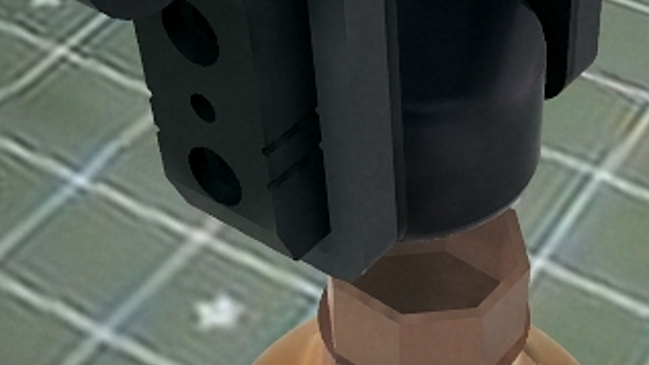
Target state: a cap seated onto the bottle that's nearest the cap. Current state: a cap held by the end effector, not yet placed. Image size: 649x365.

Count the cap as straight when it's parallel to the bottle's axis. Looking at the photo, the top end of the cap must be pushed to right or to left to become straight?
right

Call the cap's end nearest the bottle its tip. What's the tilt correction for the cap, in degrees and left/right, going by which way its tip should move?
3° left

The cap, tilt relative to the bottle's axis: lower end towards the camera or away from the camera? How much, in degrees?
3° towards

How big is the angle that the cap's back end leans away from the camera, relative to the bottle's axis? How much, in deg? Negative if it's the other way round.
+3

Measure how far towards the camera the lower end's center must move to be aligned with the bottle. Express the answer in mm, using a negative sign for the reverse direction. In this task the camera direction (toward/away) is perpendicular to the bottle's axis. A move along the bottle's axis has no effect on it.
+1.5

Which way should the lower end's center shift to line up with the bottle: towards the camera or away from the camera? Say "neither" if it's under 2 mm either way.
neither

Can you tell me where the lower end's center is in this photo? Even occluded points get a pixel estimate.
(406, 158)

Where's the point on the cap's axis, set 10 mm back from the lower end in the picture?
(403, 86)

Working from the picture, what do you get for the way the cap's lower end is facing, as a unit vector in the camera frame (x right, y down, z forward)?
[-0.02, 0.74, 0.67]

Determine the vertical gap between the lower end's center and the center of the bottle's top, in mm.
12.4

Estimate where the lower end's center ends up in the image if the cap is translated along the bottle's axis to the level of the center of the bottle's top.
(404, 236)
